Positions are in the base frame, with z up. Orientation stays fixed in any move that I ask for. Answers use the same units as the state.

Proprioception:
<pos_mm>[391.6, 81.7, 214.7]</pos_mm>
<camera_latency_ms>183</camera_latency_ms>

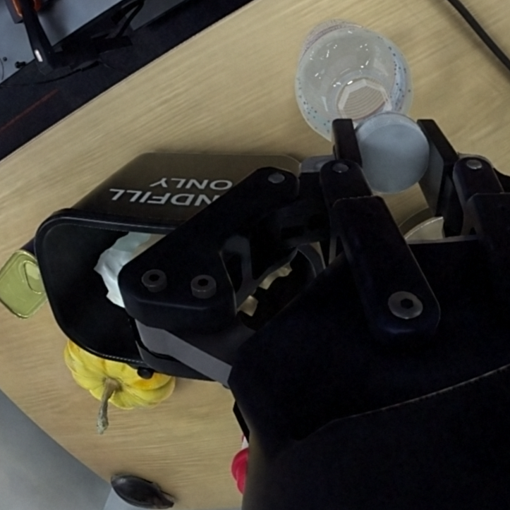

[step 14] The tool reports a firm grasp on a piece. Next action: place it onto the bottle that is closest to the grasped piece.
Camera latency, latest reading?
183 ms
